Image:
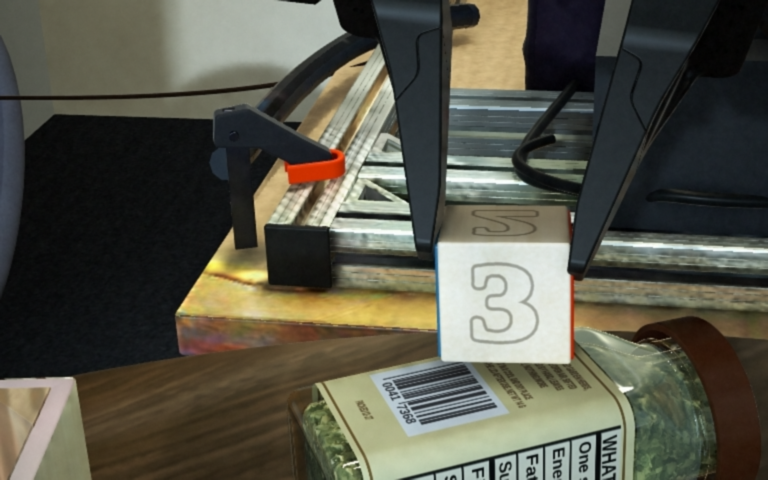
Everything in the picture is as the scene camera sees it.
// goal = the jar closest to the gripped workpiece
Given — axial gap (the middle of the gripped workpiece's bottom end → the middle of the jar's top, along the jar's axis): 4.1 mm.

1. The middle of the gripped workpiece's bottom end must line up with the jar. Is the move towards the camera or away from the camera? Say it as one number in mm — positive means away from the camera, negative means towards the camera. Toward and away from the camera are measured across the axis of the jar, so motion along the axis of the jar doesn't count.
-13.5
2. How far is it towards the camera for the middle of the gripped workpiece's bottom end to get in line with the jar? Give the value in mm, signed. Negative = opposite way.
13.5
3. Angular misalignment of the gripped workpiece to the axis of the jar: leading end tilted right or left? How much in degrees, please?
Right, 1°
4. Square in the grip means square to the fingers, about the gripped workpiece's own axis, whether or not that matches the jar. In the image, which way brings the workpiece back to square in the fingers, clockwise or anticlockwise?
clockwise
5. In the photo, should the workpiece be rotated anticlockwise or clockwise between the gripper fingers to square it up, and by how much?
It should be rotated 4° clockwise between the fingers.
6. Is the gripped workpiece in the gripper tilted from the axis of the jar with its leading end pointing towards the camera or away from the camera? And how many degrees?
Towards, 7°
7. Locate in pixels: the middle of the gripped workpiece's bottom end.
(506, 339)
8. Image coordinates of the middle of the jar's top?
(501, 383)
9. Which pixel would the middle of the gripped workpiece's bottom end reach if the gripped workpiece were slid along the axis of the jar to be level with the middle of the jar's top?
(506, 354)
